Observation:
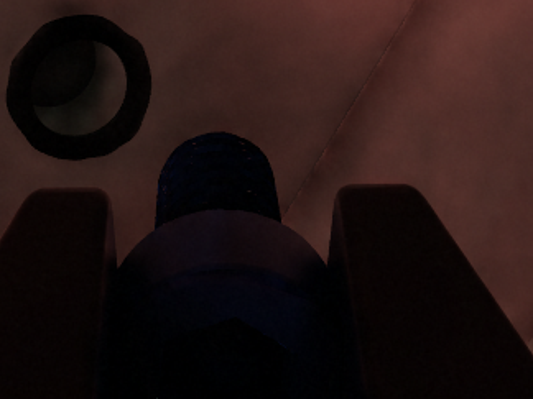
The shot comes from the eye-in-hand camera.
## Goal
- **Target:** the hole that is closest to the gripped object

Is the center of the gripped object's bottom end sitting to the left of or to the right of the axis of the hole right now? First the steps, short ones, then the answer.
Leading end at (216, 184), hole at (80, 89)
Gap along the axis ≈ 25.4 mm
Pushed straight in, it lands at (108, 90)
Its miss has a component of 27.4 px to the right
Scale that way ≈ 11.12 px/mm
Offset = 27.4 / 11.12 = 2.5 mm
Answer: right
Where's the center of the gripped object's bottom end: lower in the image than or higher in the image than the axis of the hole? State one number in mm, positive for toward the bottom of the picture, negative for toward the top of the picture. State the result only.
0.4
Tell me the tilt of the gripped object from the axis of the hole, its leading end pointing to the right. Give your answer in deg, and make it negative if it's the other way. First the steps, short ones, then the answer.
Leading end at (216, 184)
20 mm back along its center line: (222, 313)
If it were straight, that would be at (350, 300)
The difference has a component of 119.9 px to the left
At about 16.77 px/mm, that's 119.9 / 16.77 = 7.1 mm
Its rear end leans asin(7.1 / 20) = 21° that way, so its leading end points to the right
Answer: 21
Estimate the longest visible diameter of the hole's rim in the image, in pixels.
102 px
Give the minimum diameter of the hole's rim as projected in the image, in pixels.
93 px
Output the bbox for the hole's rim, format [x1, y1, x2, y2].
[31, 40, 128, 137]
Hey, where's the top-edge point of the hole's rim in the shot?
(79, 39)
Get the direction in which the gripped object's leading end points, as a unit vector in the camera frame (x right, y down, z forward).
[-0.01, -0.27, 0.96]
